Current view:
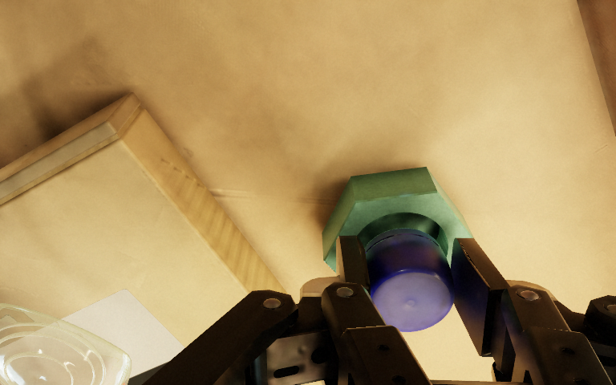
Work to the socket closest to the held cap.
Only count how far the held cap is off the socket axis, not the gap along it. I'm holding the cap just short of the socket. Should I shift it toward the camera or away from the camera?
I should shift it toward the camera.
